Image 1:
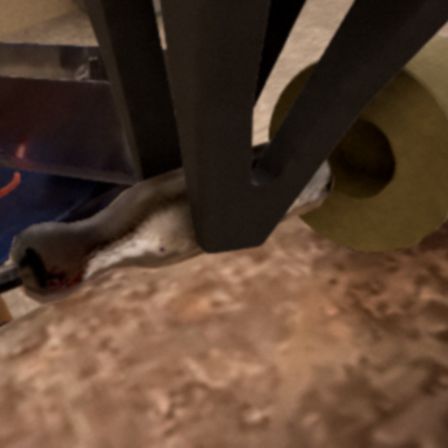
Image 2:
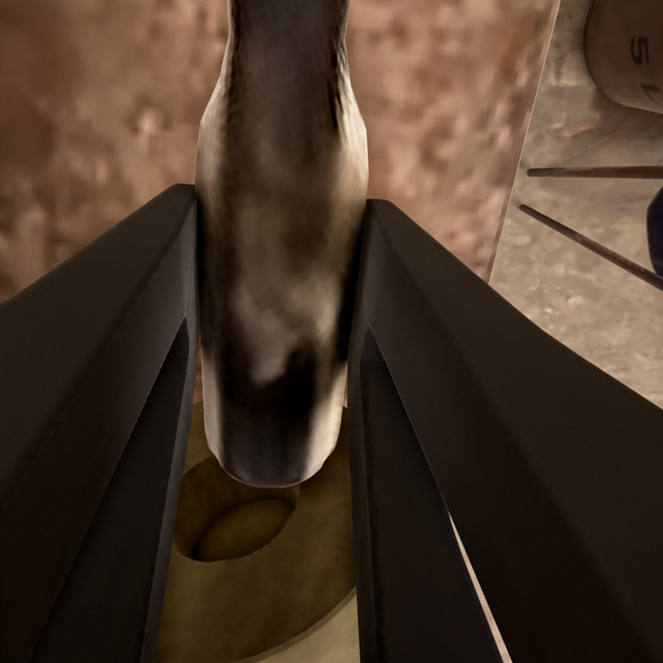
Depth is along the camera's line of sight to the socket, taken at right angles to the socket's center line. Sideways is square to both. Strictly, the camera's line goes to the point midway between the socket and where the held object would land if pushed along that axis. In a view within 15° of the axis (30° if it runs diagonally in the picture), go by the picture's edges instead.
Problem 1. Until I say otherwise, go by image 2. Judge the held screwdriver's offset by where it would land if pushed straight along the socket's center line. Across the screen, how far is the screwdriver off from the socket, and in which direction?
8 mm to the right

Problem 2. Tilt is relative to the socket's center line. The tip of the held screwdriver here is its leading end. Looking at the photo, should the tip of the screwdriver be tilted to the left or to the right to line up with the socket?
To the right.

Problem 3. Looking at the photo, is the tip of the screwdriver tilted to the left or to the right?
To the left.

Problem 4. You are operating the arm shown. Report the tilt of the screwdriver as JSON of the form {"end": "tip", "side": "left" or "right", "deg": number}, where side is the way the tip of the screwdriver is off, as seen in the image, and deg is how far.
{"end": "tip", "side": "left", "deg": 14}
